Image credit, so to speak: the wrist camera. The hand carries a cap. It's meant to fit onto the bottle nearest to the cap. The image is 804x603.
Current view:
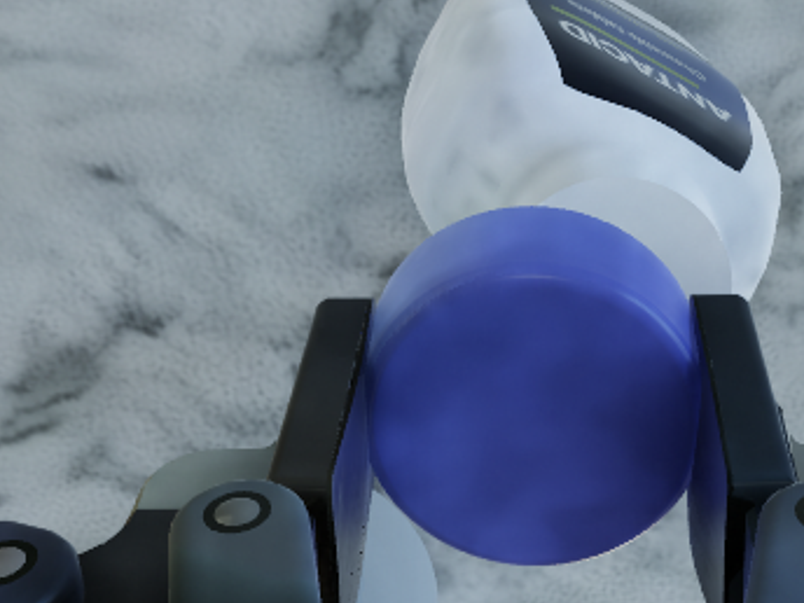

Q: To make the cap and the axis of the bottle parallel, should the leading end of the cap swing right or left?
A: left
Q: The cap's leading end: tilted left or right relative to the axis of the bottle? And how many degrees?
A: 2° right
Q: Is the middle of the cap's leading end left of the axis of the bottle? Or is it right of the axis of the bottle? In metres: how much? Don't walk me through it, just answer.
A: 0.0116 m left
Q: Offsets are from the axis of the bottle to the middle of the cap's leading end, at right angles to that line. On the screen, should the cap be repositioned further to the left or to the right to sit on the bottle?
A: It should be repositioned further to the right.
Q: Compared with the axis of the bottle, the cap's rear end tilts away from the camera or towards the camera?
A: away
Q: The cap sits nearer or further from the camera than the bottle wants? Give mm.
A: Nearer, 10.6 mm.
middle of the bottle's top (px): (614, 290)
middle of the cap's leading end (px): (534, 357)
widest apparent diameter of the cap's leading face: 328 px
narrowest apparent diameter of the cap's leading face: 289 px
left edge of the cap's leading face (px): (369, 374)
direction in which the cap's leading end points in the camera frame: [-0.01, -0.40, 0.92]
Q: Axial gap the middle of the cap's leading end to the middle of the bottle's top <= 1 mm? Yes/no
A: no
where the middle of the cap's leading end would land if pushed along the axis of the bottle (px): (528, 233)
